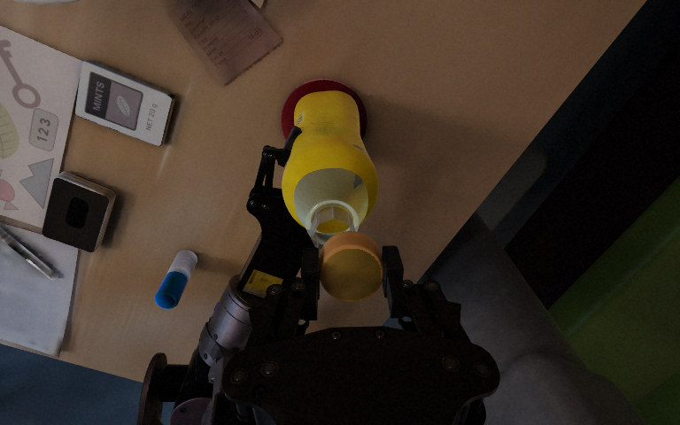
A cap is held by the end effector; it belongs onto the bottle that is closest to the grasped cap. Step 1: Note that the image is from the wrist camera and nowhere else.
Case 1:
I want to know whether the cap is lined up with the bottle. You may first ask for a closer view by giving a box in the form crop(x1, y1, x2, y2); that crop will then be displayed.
crop(270, 170, 400, 300)
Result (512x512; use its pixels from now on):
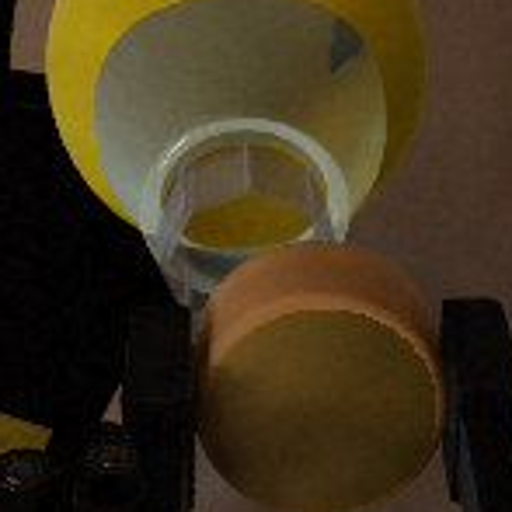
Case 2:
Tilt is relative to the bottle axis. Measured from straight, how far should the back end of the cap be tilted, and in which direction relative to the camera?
11°, away from the camera
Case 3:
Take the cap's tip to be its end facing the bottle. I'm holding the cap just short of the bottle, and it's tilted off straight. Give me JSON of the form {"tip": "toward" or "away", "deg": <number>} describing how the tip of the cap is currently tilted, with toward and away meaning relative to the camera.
{"tip": "away", "deg": 11}
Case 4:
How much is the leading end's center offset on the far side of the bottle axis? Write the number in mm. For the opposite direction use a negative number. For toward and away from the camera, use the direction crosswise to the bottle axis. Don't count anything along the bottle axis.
-3
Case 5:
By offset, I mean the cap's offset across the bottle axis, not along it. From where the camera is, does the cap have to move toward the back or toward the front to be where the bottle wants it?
back
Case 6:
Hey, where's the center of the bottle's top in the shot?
(248, 262)
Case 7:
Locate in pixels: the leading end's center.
(315, 352)
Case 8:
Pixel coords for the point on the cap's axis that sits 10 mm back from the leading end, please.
(319, 388)
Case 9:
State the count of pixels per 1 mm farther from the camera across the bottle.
5.8
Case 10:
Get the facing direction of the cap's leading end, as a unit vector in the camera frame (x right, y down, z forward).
[-0.02, -0.34, 0.94]
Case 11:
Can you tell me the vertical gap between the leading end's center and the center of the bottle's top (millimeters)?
26
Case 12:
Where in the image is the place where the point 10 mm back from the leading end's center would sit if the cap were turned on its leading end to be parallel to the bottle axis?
(320, 401)
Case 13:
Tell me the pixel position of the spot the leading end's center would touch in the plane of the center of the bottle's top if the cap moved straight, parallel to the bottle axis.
(302, 241)
